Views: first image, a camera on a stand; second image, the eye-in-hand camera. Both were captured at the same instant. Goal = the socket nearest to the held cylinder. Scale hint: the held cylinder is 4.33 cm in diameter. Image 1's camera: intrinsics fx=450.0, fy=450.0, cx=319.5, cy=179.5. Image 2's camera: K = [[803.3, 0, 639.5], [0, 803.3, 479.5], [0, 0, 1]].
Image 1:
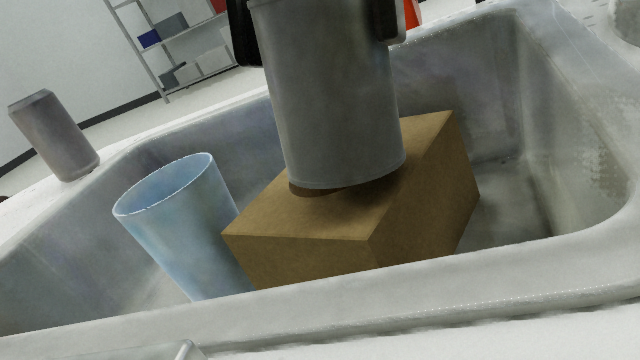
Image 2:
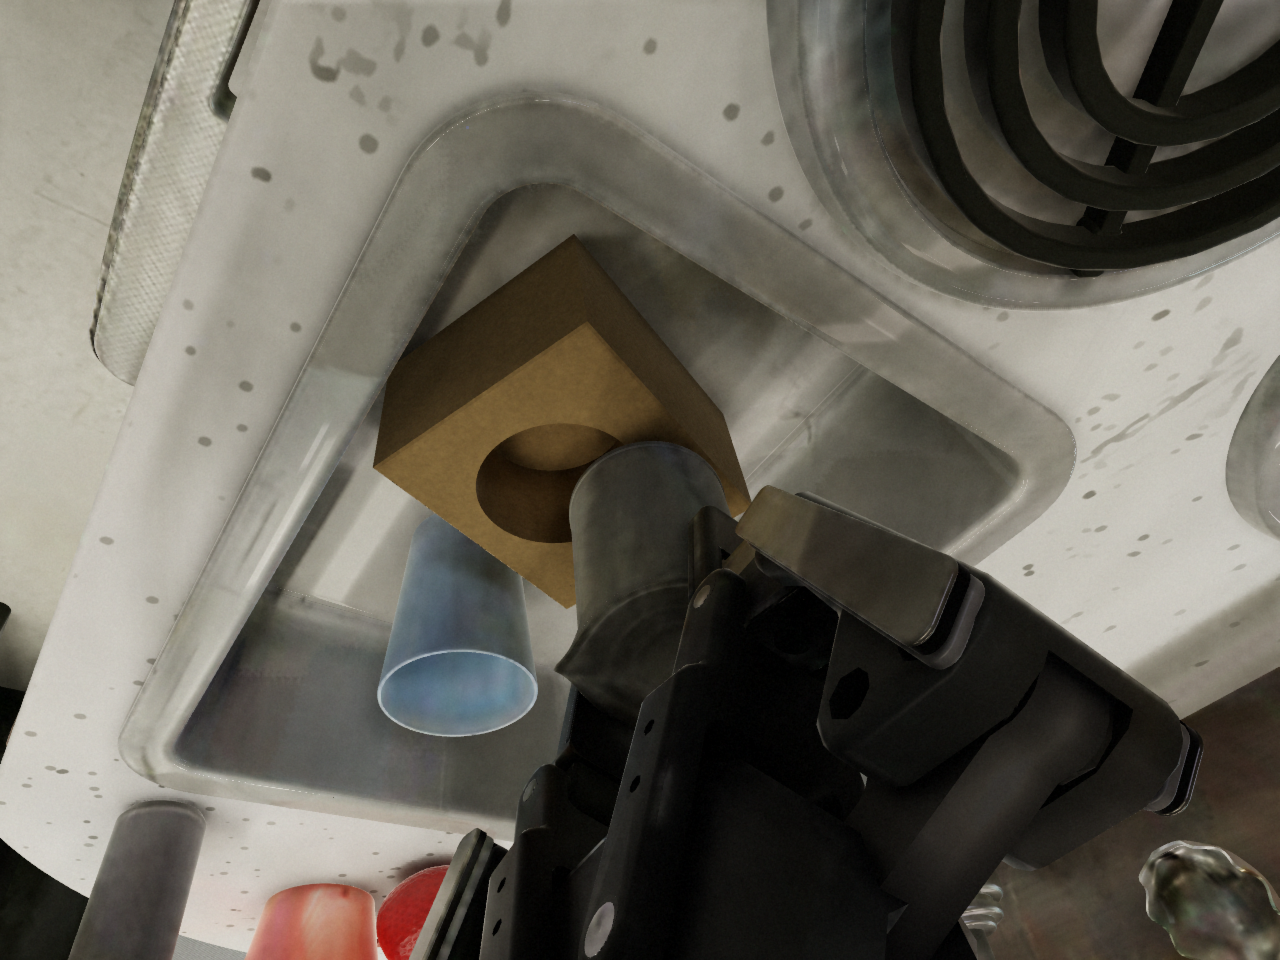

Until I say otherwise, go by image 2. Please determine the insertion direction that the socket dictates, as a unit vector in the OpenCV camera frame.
[-0.13, -0.68, 0.72]

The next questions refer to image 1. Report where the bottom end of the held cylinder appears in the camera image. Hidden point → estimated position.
[345, 164]

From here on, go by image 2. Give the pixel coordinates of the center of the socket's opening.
[559, 487]

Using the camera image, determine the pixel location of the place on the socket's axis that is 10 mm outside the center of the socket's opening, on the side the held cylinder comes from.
[561, 512]

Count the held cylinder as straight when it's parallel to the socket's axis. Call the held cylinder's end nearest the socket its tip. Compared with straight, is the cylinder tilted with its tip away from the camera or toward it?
It's tilted with its tip away from the camera.

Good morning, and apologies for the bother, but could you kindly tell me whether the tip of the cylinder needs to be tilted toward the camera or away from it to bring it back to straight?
Toward

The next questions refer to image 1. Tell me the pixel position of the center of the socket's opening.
[338, 164]

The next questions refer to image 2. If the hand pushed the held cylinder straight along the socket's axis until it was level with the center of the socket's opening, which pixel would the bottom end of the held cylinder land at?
[643, 488]

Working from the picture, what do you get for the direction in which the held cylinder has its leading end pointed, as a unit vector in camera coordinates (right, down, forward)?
[-0.10, -0.49, 0.86]

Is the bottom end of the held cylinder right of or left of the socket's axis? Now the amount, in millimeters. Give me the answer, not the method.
23 mm right

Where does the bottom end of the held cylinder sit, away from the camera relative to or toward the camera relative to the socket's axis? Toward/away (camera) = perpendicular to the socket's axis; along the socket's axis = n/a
away

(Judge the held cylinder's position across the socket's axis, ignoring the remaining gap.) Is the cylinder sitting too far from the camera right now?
Yes

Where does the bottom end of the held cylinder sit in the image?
[647, 510]

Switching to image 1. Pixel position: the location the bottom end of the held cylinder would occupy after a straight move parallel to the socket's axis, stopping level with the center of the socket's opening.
[355, 185]

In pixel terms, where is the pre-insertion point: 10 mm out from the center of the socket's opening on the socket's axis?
[328, 144]

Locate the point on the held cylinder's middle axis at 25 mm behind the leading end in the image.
[333, 97]
